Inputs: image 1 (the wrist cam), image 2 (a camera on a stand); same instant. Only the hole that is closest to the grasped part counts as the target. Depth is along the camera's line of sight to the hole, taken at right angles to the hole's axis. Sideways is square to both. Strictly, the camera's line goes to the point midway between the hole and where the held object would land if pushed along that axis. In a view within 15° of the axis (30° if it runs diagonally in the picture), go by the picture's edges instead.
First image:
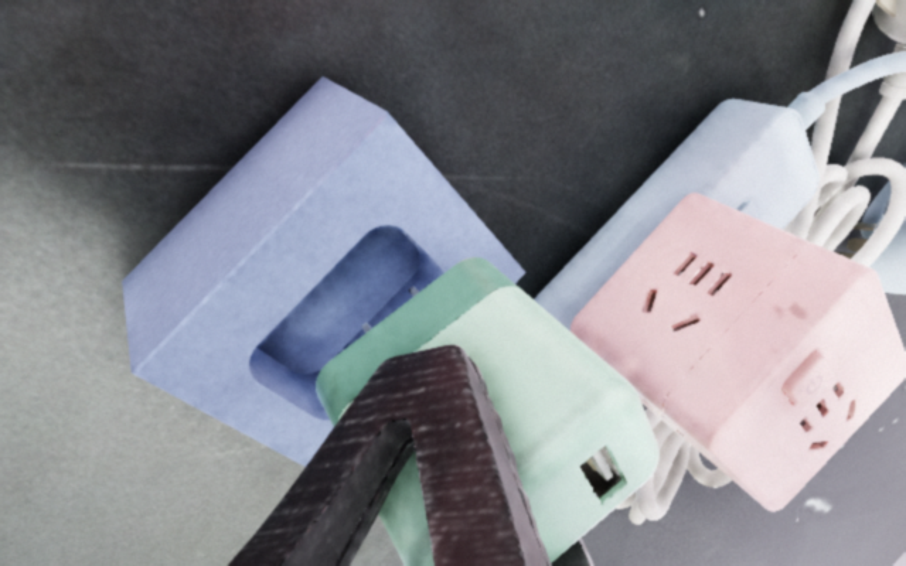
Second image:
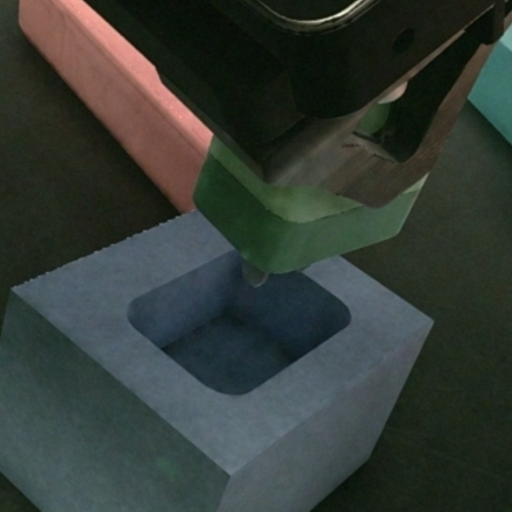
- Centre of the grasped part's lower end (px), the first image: (391,310)
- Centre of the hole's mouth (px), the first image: (358,327)
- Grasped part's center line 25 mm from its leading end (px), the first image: (443,376)
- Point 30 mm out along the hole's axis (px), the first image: (411,401)
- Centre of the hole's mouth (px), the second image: (243,313)
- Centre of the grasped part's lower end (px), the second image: (272,273)
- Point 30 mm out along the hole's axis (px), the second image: (287,192)
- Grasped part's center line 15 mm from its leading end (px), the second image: (296,218)
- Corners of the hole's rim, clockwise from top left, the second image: (111,310), (255,238), (363,315), (229,406)
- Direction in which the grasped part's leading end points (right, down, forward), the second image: [-0.30, 0.79, 0.54]
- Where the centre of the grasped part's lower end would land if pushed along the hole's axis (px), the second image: (264,296)
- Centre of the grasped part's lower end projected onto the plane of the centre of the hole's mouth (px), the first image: (381,298)
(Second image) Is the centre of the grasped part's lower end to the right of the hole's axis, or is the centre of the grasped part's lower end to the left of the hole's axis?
Right
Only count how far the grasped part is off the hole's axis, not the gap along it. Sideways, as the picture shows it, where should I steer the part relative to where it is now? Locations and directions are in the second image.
Further left
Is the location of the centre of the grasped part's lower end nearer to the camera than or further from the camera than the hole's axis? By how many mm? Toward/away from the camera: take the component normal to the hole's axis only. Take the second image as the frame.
7.9 mm further
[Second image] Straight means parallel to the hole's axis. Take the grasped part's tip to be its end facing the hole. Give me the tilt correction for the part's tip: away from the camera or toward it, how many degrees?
Toward the camera, 3°
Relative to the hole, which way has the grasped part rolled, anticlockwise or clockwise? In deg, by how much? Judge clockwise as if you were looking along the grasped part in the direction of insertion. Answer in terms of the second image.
10 deg clockwise
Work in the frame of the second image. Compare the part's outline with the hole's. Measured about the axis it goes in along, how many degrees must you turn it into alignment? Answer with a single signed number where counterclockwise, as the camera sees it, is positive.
+10 degrees
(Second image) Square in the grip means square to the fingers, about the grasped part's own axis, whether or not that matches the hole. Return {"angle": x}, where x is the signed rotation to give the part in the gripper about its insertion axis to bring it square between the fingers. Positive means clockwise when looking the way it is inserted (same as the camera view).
{"angle": -2}
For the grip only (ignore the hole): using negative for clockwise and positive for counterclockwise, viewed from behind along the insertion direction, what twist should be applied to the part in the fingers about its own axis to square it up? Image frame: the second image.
2°
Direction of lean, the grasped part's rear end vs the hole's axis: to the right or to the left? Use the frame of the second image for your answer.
Right
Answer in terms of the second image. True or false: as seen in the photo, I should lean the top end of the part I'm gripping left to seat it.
True
